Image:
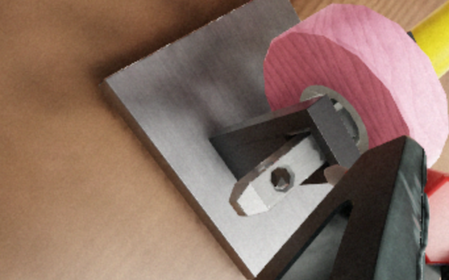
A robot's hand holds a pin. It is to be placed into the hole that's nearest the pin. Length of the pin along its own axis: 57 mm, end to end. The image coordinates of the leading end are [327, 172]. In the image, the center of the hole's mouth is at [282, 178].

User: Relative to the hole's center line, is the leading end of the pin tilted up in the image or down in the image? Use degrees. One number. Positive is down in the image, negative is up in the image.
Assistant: -10
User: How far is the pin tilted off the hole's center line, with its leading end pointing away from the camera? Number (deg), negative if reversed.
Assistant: 15
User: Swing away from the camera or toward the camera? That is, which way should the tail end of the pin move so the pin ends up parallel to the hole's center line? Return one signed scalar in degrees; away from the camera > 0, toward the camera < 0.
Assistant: 15
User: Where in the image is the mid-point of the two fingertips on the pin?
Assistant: [428, 175]
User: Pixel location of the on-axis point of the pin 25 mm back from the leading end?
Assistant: [367, 188]
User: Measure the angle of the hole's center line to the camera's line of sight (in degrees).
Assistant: 30
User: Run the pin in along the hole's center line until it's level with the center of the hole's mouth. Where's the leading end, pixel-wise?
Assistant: [281, 176]
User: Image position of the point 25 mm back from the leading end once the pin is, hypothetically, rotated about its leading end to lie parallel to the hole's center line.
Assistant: [390, 165]
